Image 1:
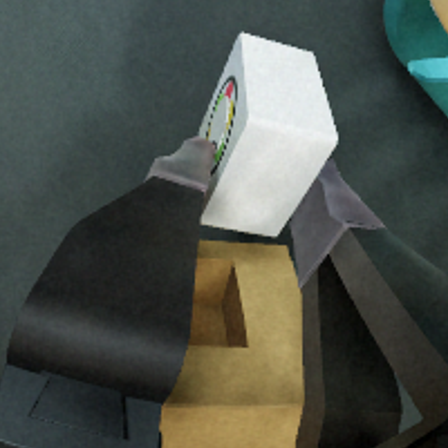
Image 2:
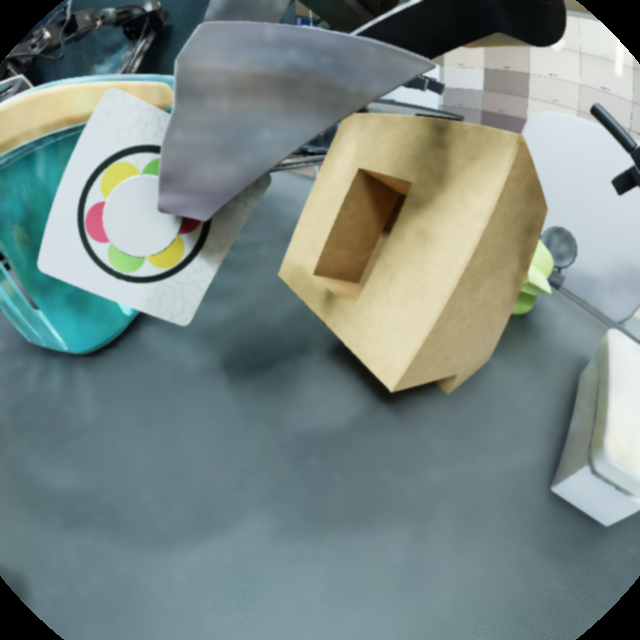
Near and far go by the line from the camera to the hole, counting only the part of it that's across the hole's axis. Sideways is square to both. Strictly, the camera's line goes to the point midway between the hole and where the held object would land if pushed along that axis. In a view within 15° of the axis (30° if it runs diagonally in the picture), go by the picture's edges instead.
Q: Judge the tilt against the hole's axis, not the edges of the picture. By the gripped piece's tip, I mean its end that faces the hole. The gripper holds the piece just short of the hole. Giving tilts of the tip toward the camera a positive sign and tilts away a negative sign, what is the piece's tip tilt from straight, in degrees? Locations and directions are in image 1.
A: -12°

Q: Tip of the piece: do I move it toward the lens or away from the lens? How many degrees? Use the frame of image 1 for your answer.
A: Toward the lens, 12°

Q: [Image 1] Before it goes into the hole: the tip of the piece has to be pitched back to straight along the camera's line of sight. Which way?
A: Toward the lens

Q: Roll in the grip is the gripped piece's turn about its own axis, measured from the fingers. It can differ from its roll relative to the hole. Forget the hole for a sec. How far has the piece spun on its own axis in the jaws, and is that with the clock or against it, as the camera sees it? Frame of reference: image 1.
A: 5 degrees against the clock

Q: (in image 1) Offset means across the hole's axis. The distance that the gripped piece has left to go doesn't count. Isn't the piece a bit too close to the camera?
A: No

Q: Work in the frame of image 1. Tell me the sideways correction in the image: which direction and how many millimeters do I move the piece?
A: Left, 1.0 mm

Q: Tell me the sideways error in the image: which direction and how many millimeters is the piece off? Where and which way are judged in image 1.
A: Right, 1.0 mm

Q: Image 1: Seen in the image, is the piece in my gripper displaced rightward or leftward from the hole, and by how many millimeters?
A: Rightward, 1.0 mm

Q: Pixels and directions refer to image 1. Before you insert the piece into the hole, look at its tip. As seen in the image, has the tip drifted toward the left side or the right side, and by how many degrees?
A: The left side, 10 degrees

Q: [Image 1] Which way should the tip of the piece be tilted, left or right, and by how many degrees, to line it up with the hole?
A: Right, 10 degrees
